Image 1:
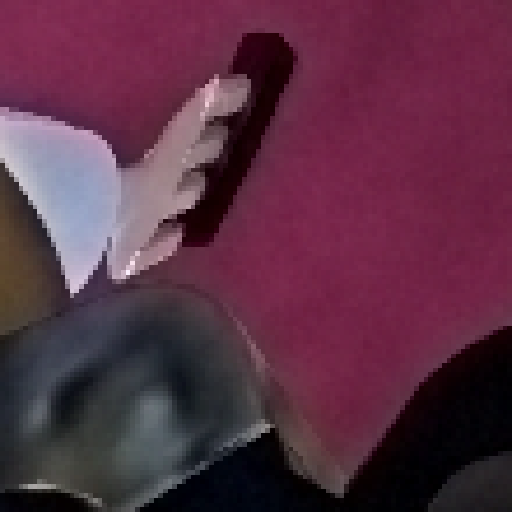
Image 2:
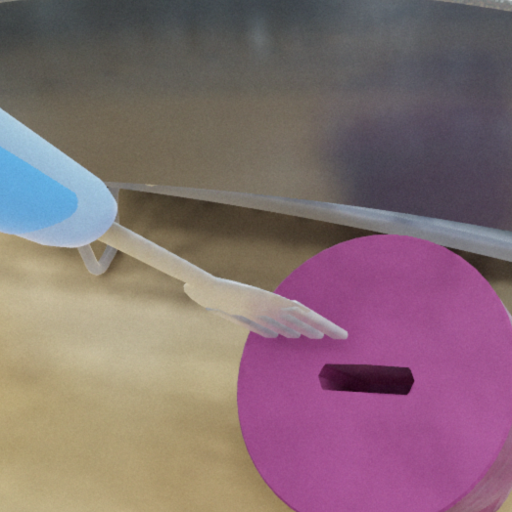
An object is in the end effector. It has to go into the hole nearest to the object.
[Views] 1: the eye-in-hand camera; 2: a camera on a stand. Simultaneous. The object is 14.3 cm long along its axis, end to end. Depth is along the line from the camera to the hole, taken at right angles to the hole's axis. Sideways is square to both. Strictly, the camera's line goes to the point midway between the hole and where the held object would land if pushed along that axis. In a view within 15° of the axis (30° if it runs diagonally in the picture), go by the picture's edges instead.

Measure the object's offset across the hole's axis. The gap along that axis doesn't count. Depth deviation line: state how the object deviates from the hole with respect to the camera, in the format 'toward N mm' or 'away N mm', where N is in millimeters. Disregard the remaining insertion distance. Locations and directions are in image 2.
away 1.5 mm
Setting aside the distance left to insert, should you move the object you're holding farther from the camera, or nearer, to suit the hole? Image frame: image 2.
Nearer
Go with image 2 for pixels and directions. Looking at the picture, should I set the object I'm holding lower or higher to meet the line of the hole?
lower
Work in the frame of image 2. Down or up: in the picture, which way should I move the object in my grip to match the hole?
down
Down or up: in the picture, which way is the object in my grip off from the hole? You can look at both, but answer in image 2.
up
